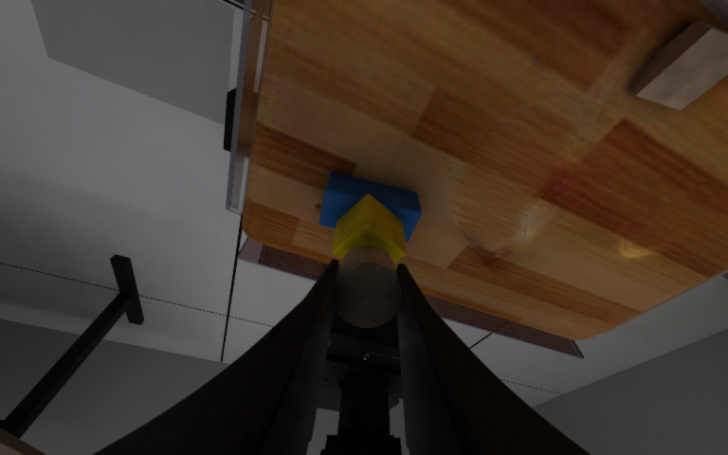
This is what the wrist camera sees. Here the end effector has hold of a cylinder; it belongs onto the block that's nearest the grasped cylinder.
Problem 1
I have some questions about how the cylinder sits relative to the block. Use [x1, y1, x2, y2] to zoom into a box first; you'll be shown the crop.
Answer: [300, 180, 450, 330]
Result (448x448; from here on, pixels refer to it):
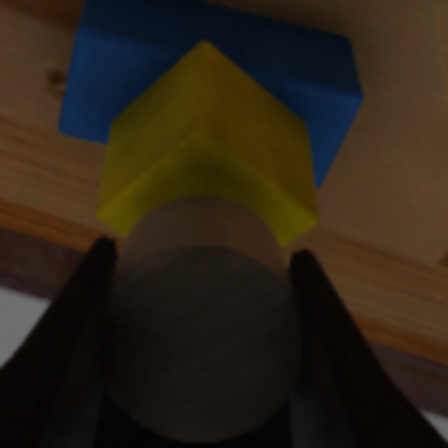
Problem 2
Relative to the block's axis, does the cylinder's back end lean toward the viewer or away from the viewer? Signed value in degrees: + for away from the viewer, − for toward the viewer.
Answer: -28.8
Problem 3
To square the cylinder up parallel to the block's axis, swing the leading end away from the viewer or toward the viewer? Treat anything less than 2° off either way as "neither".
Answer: toward
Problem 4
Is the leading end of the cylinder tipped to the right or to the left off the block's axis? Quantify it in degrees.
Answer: left, 0.3°
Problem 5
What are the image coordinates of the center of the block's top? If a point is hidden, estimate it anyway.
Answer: [206, 221]
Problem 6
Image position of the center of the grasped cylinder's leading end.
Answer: [201, 276]
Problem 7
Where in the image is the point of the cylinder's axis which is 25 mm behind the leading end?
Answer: [200, 335]
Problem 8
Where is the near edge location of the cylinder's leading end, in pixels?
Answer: [203, 193]
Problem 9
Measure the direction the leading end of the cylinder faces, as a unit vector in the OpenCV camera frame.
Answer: [0.02, -0.18, 0.98]
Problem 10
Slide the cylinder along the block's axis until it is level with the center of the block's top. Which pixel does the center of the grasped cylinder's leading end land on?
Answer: [203, 221]
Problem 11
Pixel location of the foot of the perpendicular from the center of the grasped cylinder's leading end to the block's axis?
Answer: [205, 276]
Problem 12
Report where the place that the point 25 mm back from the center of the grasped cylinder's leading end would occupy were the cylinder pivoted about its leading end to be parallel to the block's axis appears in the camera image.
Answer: [197, 399]
